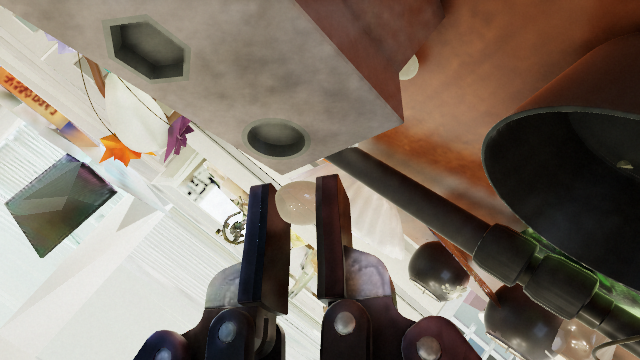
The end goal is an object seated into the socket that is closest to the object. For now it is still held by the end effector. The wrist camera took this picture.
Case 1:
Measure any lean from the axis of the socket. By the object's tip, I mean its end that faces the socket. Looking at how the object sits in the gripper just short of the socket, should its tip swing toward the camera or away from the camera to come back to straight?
Its tip should swing 7° toward the camera.

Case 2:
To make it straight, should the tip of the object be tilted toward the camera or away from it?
The tip should be tilted 7° toward the camera.

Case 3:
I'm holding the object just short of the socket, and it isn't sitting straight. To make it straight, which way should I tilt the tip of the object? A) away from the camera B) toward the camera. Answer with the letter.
B

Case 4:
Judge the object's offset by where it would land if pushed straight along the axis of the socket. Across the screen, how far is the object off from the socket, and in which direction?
11.4 mm to the right

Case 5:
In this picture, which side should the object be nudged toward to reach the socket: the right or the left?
It should be nudged toward the left.

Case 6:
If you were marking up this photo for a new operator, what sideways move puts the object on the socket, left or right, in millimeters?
Left, 11.4 mm
